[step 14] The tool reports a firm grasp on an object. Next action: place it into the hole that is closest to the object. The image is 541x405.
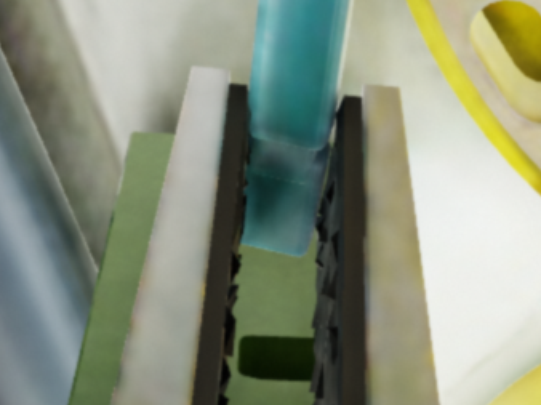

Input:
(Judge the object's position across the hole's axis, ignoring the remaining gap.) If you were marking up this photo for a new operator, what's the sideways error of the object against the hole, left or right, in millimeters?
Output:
Left, 2.9 mm
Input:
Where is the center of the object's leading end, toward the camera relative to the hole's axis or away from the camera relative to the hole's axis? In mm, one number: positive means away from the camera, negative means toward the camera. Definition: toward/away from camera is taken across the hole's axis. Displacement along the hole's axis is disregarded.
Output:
-0.1
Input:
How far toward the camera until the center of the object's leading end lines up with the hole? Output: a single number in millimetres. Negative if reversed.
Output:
-0.1
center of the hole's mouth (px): [286, 358]
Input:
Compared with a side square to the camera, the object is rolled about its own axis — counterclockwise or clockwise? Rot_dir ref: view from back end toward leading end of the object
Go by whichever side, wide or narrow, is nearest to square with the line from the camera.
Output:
clockwise
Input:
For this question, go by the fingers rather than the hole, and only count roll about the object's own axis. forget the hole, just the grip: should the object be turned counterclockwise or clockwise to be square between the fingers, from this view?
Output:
counterclockwise
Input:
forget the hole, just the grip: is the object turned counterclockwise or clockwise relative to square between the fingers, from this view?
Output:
clockwise
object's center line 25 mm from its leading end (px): [295, 55]
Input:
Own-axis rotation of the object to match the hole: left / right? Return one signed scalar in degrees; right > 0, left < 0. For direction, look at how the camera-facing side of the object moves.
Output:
13
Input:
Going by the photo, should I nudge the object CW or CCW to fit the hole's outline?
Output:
Nudge it 13° CCW.
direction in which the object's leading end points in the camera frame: [-0.16, 0.82, 0.55]
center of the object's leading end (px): [269, 240]
